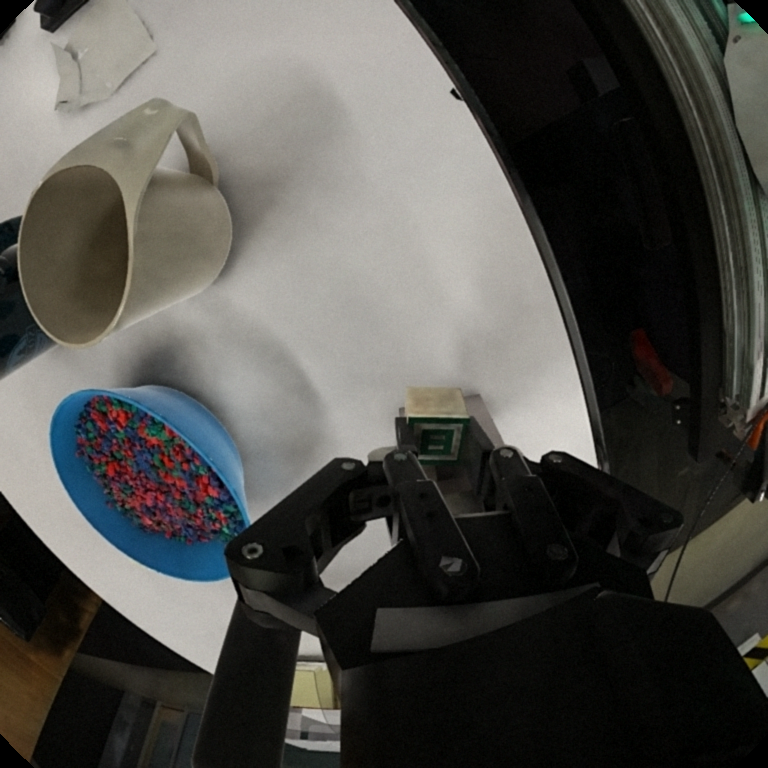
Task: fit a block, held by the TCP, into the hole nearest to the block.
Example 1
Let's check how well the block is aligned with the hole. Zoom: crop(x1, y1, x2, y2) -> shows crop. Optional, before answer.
crop(340, 370, 530, 560)
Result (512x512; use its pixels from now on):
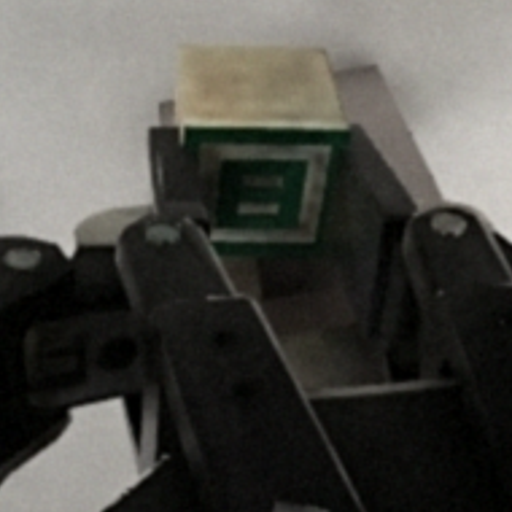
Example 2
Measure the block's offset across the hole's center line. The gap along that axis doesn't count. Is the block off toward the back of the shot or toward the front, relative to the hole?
Toward the back
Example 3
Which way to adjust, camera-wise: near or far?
Near.
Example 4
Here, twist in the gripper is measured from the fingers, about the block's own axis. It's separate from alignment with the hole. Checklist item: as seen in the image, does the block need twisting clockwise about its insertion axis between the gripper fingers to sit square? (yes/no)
No
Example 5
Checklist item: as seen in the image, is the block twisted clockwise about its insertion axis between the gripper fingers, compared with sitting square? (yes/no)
Yes
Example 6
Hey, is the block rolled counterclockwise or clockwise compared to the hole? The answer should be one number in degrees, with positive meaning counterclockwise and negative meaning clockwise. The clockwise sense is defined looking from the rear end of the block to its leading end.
-1
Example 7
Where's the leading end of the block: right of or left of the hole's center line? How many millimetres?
16 mm left
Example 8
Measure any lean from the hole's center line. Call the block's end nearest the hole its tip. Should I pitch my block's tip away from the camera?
No.
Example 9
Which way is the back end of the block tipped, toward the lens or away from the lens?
Toward the lens
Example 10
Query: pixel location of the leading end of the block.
(246, 207)
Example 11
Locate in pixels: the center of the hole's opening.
(339, 270)
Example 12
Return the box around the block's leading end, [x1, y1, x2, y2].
[171, 162, 328, 257]
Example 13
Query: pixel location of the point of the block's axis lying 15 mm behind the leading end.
(253, 144)
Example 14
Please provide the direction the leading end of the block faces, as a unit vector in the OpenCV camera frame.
[-0.02, 0.87, 0.50]
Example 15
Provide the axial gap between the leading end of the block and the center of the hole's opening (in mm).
6
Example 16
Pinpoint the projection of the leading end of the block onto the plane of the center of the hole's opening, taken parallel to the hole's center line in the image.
(250, 233)
